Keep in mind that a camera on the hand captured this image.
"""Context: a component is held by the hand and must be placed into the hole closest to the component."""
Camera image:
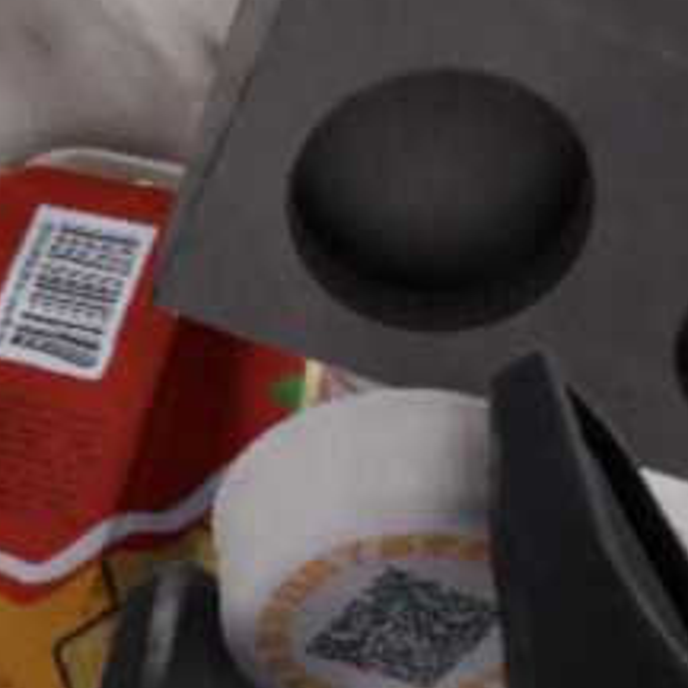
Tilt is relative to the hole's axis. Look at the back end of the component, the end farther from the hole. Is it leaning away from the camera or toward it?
Away

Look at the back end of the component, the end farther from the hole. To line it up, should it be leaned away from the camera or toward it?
Toward it

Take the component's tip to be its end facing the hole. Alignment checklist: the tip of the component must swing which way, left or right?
right

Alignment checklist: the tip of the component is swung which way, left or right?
left

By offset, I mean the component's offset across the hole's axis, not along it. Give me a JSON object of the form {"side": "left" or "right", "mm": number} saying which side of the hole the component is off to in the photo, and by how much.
{"side": "left", "mm": 6.3}

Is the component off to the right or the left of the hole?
It's off to the left.

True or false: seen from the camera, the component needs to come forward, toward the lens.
True
